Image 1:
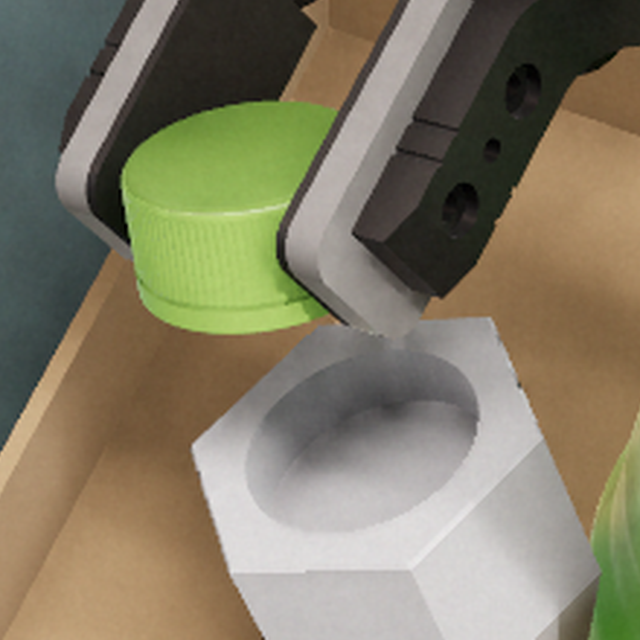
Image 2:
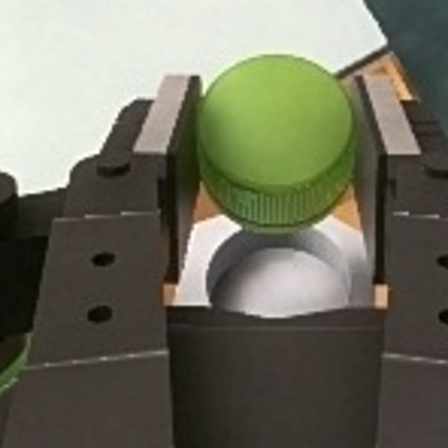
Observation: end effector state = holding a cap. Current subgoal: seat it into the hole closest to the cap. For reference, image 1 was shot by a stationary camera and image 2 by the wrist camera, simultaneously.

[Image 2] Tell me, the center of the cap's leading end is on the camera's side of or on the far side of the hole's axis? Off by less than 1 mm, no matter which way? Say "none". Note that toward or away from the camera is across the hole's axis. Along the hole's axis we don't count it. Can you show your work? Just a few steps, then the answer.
Image 2: leading end at (276, 159), hole at (278, 276)
Image 1: leading end at (264, 271), hole at (361, 439)
Let g be the gap along the axis, d the offset away from image 2's camera, and s the offset to the right in image 2
s ≈ 0.2 mm
In image 2 it looks 21.3 mm out along the axis: 0.62 g + 0.79 d = 21.3
In image 1 it looks 23.1 mm out along the axis: 0.74 g - 0.39 d + 0.55 s = 23.1
Solving: g = 32.0 mm, d = 1.8 mm
Final answer: Far side
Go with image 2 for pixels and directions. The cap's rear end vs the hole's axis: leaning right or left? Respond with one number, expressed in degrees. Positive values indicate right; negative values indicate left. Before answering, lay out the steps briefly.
Leading end at (276, 159)
10 mm back along its center line: (276, 133)
If it were straight, that would be at (275, 120)
The difference has a component of 0.2 px right
At about 5.32 px/mm, that's 0.2 / 5.32 = 0.0 mm
Its rear end leans asin(0.0 / 10) = 0° that way
Final answer: 0
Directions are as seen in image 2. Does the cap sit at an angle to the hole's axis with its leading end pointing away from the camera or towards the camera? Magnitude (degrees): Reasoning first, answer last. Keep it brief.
If it were straight, the cap would be seen about 46° from end-on
It's seen about 28° from end-on
Its rear end leans 46 - 28 = 18° towards the camera, so its leading end points away from the camera
Final answer: 18° away
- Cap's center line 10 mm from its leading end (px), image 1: (251, 197)
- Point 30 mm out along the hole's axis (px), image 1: (280, 272)
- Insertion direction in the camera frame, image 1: [0.32, 0.68, 0.66]
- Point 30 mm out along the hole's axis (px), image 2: (275, 174)
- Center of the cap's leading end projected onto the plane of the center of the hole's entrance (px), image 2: (278, 269)
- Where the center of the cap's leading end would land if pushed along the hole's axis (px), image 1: (351, 450)
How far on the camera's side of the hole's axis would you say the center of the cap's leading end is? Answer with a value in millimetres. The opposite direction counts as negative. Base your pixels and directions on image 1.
1.0
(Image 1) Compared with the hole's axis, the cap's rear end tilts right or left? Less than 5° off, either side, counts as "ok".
Right
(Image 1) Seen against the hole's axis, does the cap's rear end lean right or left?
Right
